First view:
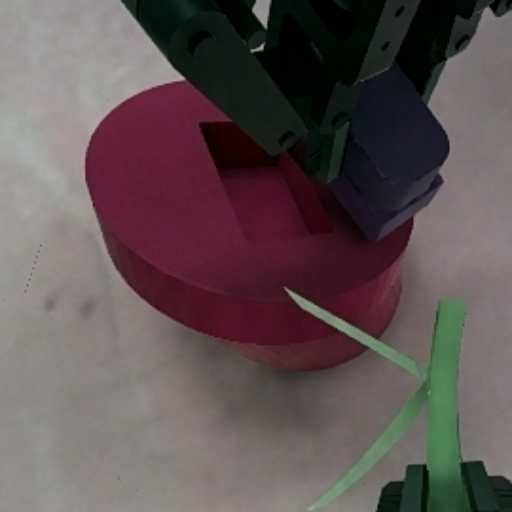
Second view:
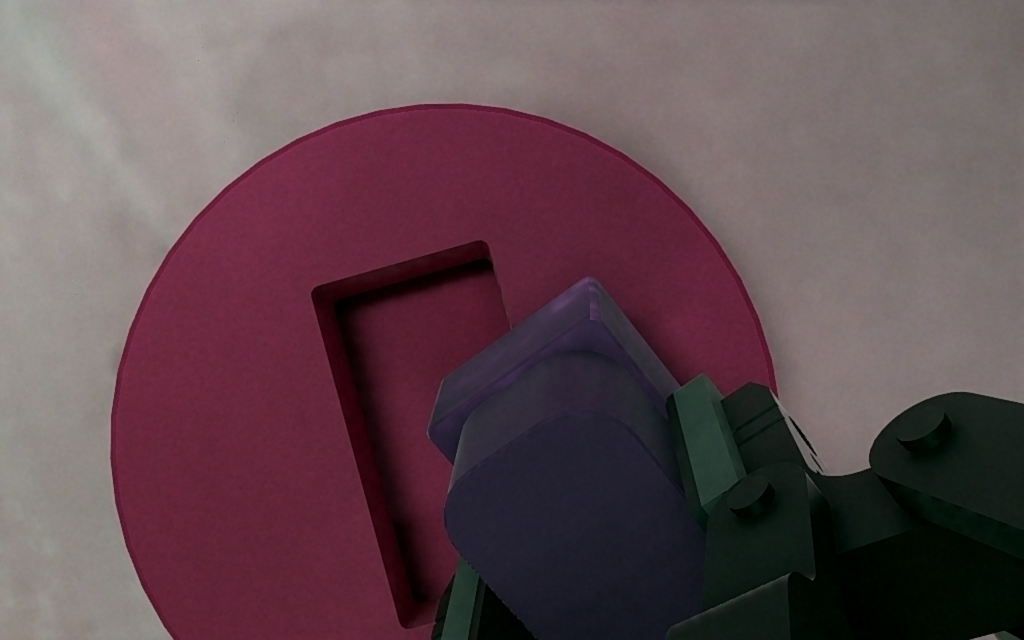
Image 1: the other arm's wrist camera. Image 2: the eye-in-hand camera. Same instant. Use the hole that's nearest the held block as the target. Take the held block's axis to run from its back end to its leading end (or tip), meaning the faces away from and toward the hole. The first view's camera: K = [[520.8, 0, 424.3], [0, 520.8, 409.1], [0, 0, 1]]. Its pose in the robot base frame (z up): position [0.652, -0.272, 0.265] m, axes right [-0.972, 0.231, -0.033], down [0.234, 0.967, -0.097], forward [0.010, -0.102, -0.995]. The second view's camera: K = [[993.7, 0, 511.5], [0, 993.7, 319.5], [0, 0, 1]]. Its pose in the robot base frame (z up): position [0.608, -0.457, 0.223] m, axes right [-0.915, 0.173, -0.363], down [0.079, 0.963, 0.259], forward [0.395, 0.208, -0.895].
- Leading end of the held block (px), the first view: x=352, y=156
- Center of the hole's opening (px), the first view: x=265, y=176
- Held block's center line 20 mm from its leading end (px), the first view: x=361, y=127
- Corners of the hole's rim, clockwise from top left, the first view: x=197, y=122, x=280, y=120, x=335, y=232, x=246, y=242
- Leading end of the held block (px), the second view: x=627, y=469
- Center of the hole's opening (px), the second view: x=444, y=431
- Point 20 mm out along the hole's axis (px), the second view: x=435, y=434
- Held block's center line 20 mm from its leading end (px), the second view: x=635, y=533
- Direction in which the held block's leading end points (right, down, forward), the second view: [0.05, -0.34, 0.94]
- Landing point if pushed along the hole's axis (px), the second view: x=616, y=462
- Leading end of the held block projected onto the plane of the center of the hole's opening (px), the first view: x=345, y=196
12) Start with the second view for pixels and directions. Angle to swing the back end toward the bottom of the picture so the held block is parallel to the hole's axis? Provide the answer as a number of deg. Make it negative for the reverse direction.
-25
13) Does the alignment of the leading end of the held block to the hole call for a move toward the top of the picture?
Yes
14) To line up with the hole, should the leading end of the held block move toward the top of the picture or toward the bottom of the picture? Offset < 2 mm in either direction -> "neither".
Up
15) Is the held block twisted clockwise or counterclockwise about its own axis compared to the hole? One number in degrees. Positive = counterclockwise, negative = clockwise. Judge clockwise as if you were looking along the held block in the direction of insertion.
21
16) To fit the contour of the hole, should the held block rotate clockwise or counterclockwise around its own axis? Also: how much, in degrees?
21 deg clockwise
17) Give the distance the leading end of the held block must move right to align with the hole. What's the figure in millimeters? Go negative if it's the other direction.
-32.1
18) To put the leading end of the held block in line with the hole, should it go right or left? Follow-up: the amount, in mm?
32.1 mm left
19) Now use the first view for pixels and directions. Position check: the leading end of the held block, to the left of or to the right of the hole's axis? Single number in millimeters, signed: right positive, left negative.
32.5
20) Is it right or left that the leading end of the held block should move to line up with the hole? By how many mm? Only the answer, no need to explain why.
32.5 mm left
